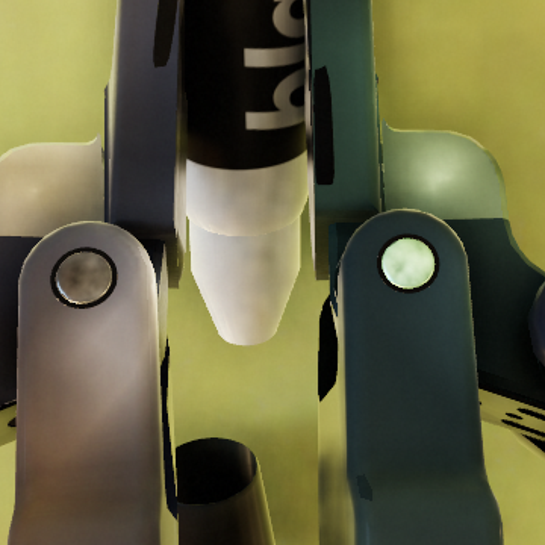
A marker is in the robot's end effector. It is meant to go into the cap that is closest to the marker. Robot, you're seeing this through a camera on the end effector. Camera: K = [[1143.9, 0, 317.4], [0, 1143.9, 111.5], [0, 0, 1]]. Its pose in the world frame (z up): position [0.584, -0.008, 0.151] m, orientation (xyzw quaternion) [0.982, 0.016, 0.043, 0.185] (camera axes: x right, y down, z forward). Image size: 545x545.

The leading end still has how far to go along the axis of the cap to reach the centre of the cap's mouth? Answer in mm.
23 mm
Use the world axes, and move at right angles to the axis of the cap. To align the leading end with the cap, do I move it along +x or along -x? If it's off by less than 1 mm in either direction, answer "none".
-x
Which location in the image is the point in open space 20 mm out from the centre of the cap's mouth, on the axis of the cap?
(191, 351)
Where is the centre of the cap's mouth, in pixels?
(205, 471)
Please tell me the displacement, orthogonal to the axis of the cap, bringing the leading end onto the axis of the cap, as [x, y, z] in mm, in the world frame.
[-7.8, -0.9, -0.1]
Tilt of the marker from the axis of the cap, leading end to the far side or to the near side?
far side
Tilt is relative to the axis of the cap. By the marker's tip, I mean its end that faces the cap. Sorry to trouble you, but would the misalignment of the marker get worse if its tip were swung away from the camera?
Yes
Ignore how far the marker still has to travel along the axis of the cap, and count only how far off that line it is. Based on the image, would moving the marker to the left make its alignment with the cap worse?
No
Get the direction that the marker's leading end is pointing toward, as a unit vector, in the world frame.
[0.05, -1.00, -0.05]
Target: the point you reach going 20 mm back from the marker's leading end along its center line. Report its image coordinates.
(244, 198)
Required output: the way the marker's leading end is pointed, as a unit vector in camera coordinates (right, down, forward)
[-0.01, 0.91, 0.41]
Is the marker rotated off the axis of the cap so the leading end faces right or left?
left
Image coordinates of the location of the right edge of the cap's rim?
(256, 464)
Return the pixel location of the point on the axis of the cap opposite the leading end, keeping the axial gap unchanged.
(189, 332)
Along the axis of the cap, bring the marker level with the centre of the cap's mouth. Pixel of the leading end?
(260, 466)
